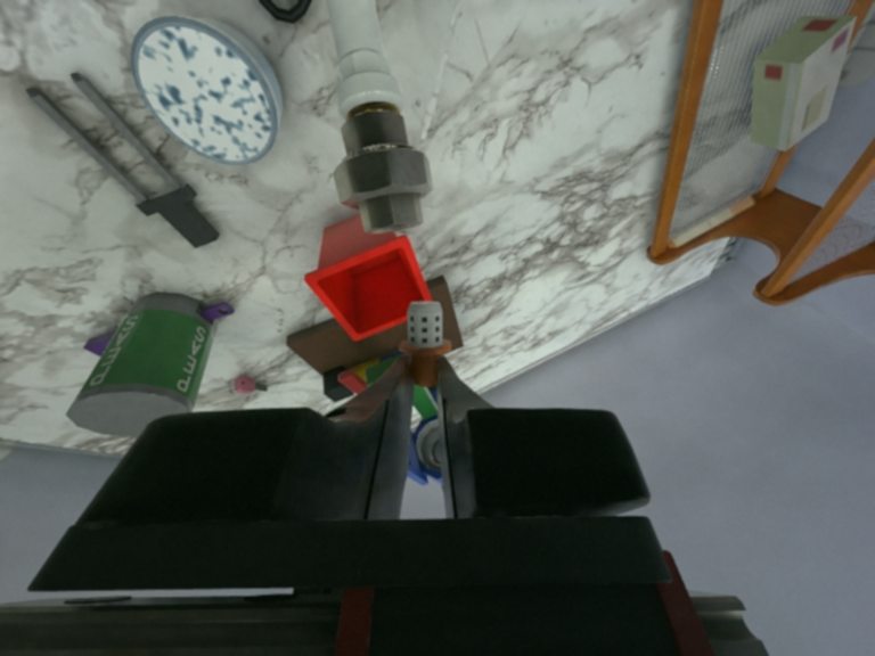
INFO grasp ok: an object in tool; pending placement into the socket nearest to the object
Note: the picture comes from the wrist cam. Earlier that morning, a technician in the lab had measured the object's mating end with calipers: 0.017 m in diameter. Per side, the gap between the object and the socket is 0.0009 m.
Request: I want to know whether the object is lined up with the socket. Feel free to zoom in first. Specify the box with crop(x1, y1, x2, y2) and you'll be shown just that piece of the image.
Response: crop(240, 130, 520, 410)
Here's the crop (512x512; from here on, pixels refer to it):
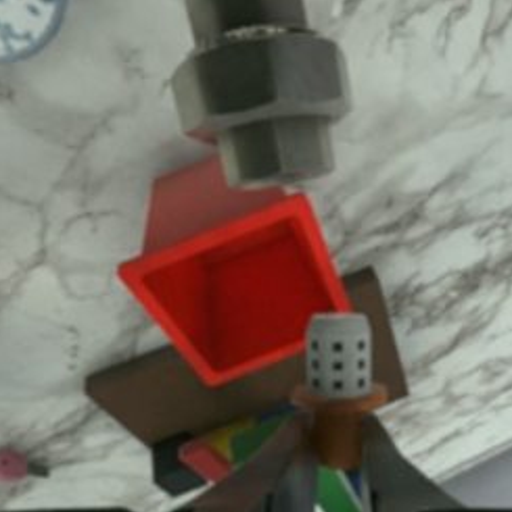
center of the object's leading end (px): [338, 316]
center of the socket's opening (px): [283, 181]
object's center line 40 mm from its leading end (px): [340, 456]
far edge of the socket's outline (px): [285, 183]
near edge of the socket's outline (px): [281, 178]
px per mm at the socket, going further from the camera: 0.3
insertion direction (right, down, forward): [-0.17, -0.94, -0.29]
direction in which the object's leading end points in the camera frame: [0.00, -0.98, -0.20]
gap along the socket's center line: 36.4 mm
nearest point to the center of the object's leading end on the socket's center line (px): [312, 318]
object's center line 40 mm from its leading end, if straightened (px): [363, 448]
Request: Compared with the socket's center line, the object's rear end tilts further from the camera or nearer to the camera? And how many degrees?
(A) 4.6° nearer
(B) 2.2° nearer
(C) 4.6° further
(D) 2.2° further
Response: A
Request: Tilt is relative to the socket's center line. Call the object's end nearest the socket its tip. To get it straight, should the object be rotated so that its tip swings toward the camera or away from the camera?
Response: Toward the camera
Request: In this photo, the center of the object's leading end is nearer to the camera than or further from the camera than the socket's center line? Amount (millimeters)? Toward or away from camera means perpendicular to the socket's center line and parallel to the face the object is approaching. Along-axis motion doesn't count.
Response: Can't tell exactly from this view: somewhere between 26.0 mm nearer and 1.0 mm further. I'd look again from closer, or from another side.
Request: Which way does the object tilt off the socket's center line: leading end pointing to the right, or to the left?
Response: right
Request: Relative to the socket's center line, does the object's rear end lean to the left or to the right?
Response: left
